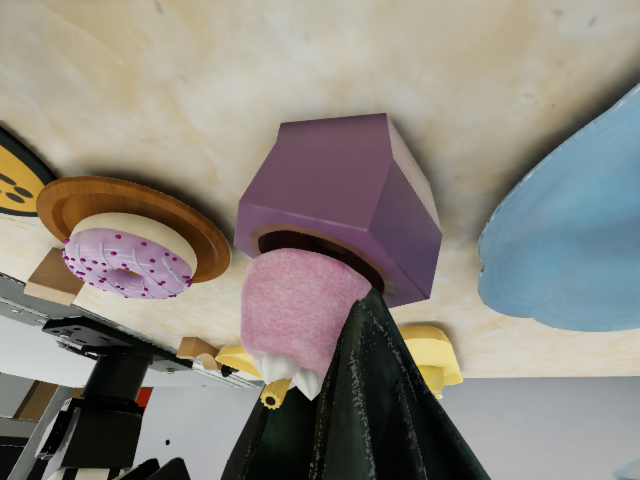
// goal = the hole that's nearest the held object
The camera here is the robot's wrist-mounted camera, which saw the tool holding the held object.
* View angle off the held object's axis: 64 deg
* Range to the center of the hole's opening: 12.9 cm
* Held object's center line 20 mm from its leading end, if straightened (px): (293, 330)
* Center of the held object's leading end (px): (312, 284)
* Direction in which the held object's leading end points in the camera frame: [0.23, -0.78, 0.57]
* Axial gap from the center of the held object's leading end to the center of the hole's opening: 9 mm
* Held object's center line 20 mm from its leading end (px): (299, 330)

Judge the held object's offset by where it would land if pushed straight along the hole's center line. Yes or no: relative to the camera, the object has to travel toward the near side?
No

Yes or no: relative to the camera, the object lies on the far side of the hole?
No
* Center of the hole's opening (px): (319, 269)
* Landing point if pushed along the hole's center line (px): (319, 266)

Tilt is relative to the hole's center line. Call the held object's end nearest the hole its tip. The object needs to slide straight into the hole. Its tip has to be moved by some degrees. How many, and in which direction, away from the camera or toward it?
9 degrees, toward the camera.

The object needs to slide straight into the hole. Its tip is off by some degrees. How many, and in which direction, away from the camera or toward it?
9 degrees, away from the camera.
